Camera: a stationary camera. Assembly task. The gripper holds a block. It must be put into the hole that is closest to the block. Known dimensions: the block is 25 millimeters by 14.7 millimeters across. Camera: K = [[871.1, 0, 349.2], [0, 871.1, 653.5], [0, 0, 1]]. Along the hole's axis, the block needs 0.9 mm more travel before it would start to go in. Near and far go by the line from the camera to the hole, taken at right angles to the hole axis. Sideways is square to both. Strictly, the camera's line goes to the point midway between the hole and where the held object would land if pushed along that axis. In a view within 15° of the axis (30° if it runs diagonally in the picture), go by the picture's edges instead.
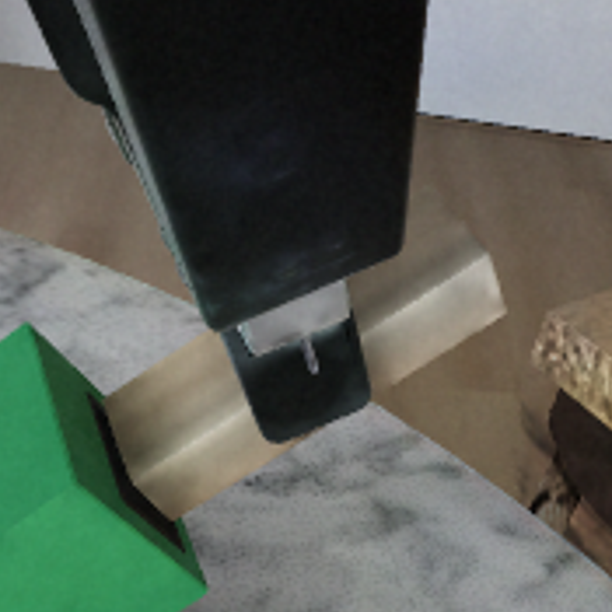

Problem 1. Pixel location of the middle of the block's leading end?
(136, 461)

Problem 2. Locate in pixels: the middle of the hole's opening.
(136, 472)

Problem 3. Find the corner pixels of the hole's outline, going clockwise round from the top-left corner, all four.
(92, 402), (145, 452), (179, 542), (124, 496)

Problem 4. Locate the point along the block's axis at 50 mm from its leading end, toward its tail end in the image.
(352, 322)

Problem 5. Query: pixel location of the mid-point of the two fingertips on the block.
(294, 372)

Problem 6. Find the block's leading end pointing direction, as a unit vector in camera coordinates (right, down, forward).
[-0.86, 0.50, 0.14]

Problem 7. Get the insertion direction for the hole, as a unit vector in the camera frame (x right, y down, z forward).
[-0.84, 0.52, 0.18]

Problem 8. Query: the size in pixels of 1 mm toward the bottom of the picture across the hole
5.3

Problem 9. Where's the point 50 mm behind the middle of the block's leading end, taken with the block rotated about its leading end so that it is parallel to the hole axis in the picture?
(347, 313)

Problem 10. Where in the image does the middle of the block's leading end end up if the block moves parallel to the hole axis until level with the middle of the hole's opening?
(132, 463)

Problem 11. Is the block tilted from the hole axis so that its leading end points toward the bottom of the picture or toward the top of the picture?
up

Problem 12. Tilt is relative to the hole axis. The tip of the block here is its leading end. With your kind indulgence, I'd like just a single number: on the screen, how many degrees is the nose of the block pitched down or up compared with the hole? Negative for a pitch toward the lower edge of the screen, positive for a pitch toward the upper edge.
+2°

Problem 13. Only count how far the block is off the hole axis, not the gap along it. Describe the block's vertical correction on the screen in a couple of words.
Move it down

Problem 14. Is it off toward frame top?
Yes

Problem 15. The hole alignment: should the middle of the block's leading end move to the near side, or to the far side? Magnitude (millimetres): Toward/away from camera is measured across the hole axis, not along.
Unclear from this view: somewhere between 9 mm to the near side and 2 mm to the far side. I'd look again from closer, or from another side.

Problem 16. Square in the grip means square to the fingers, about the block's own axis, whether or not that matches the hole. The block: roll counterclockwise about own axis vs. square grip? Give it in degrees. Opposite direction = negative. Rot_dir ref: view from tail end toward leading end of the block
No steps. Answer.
1
